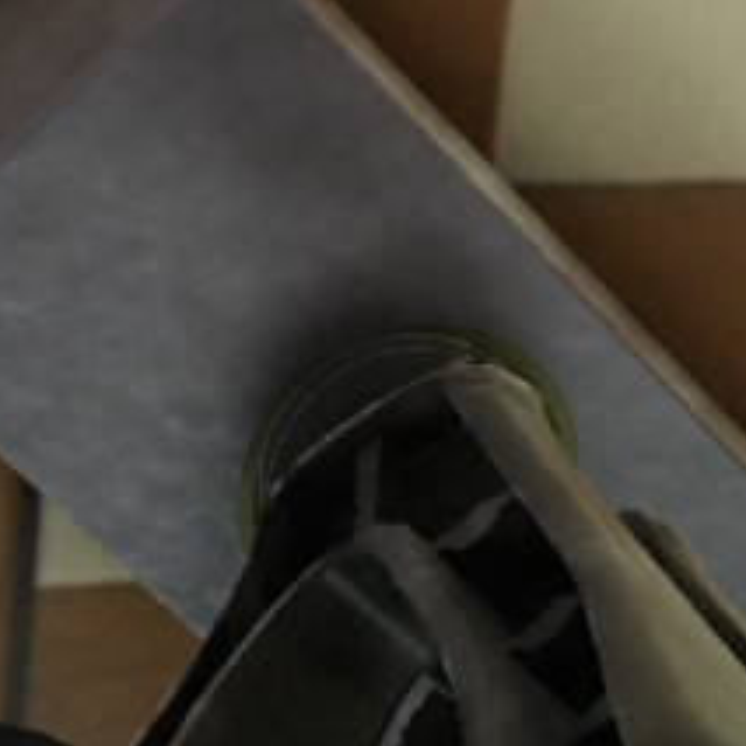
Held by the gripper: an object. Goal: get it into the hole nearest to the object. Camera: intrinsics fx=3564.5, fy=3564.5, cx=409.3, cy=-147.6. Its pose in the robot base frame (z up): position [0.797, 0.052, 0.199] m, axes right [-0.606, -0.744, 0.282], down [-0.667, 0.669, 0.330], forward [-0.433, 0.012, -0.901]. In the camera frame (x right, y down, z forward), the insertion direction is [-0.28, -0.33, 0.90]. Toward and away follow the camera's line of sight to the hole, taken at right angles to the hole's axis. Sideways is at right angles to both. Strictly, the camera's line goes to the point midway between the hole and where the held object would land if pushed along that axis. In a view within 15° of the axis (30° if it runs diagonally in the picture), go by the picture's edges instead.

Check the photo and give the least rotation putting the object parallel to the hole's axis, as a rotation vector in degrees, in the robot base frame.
[-3, -10, 0]
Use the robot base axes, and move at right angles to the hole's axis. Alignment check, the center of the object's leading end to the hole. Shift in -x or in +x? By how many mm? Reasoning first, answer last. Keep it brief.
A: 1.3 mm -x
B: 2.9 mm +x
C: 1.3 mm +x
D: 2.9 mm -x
Move right ≈ 0.0 mm, along [-0.23, -0.97, 0.00]
Move away from the camera ≈ 3.0 mm, along [-0.97, 0.23, 0.00]
x: 0.0 × -0.23 + 3.0 × -0.97 = -2.9 mm
Answer: D
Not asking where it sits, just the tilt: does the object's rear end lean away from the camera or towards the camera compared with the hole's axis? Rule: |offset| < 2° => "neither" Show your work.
If it were straight, the object would be seen about 34° from end-on
It's seen about 23° from end-on
Its rear end leans 34 - 23 = 11° towards the camera, so its leading end points away from the camera
Answer: Towards
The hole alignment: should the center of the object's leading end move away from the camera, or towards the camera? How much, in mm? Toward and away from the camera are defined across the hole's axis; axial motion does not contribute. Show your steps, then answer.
Leading end at (401, 471), hole at (409, 485)
Gap along the axis ≈ 3.0 mm
Pushed straight in, it lands at (386, 445)
Its miss has a component of 46.3 px towards the camera
Scale that way ≈ 15.51 px/mm
Offset = 46.3 / 15.51 = 3.0 mm
Answer: Away, 3.0 mm
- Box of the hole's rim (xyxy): [252, 340, 563, 627]
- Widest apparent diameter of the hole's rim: 325 px
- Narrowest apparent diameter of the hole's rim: 271 px
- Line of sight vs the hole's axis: 34°
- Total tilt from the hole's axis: 10°
